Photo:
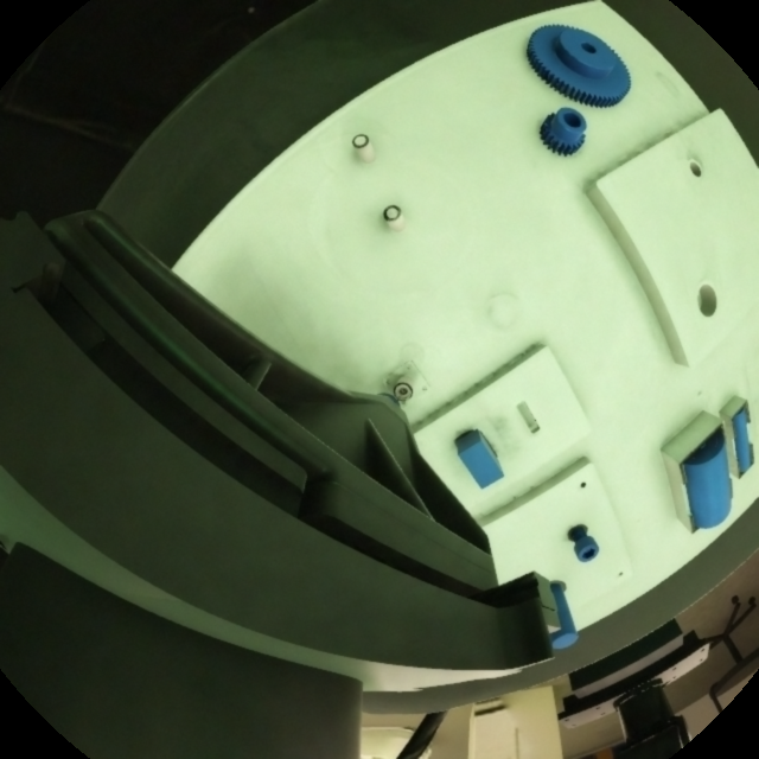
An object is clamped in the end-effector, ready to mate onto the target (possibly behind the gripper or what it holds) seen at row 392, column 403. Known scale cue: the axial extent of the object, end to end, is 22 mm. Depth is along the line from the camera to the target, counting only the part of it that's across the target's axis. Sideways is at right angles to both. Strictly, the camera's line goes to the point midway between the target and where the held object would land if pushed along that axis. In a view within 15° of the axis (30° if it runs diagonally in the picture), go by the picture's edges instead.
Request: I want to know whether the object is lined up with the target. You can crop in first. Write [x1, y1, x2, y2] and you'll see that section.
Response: [320, 340, 440, 460]
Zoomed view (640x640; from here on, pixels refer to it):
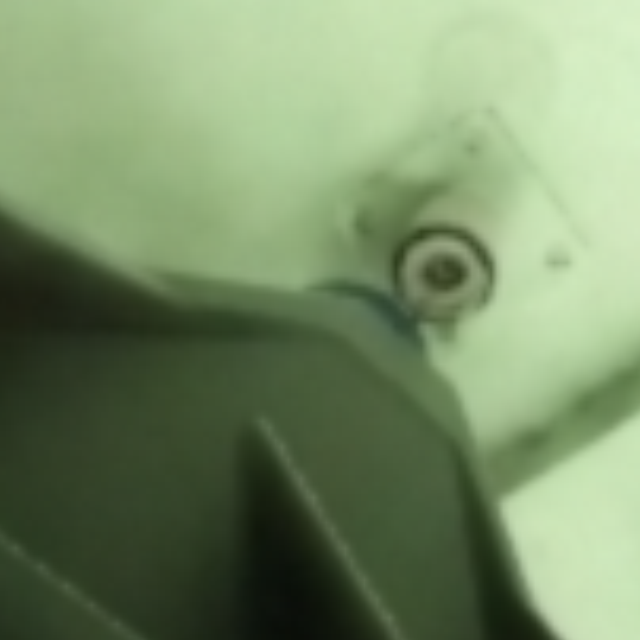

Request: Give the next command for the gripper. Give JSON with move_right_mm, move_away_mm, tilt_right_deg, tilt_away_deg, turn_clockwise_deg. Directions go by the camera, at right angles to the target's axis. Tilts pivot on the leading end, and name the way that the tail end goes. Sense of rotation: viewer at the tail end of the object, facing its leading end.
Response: {"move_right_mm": 3.8, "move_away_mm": -9.4, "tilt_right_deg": 2, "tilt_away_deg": -6, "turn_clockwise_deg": 0}

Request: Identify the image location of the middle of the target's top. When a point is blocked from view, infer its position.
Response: [442, 277]

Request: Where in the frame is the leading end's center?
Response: [344, 363]

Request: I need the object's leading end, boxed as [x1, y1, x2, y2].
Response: [259, 278, 432, 444]

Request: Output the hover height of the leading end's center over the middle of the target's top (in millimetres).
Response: 2.7

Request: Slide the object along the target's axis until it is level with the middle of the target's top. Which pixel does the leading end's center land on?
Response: [350, 353]
